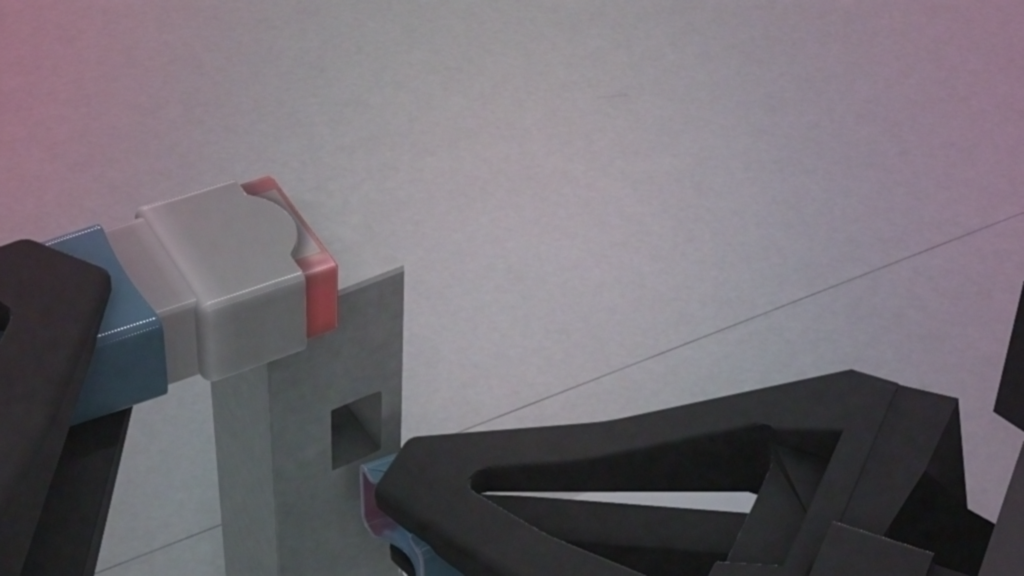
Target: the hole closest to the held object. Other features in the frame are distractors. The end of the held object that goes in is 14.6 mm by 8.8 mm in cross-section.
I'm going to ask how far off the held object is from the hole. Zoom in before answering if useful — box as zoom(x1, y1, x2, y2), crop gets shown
zoom(260, 266, 570, 576)
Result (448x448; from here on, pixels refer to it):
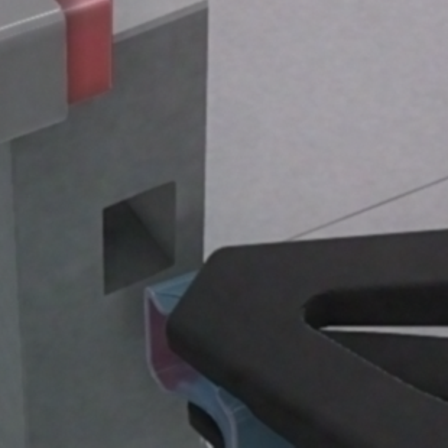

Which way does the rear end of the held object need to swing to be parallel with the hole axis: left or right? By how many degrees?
1 deg right

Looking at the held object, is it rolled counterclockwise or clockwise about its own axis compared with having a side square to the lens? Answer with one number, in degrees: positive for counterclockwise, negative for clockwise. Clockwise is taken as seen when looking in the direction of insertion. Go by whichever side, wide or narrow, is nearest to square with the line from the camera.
-22

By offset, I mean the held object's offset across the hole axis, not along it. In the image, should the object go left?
No

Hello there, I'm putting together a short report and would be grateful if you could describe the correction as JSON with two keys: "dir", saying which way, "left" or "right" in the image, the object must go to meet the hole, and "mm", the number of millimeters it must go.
{"dir": "right", "mm": 2}

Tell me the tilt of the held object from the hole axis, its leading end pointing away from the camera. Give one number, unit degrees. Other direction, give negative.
4

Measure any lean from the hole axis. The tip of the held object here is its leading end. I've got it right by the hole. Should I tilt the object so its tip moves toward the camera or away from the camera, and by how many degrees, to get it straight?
Tip toward the camera, 4°

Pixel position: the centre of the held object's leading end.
x=178, y=312

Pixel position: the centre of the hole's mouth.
x=139, y=237

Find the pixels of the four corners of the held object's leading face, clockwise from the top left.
x=142, y=282, x=210, y=256, x=212, y=341, x=146, y=367

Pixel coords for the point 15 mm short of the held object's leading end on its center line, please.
x=238, y=398

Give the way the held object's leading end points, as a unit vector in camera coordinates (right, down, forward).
[-0.49, -0.58, 0.65]

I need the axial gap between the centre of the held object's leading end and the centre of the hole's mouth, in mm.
11

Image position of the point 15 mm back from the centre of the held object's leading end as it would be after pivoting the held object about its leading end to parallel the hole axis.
x=243, y=401

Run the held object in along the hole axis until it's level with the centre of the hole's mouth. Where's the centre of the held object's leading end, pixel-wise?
x=130, y=248

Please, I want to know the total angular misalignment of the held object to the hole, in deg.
4
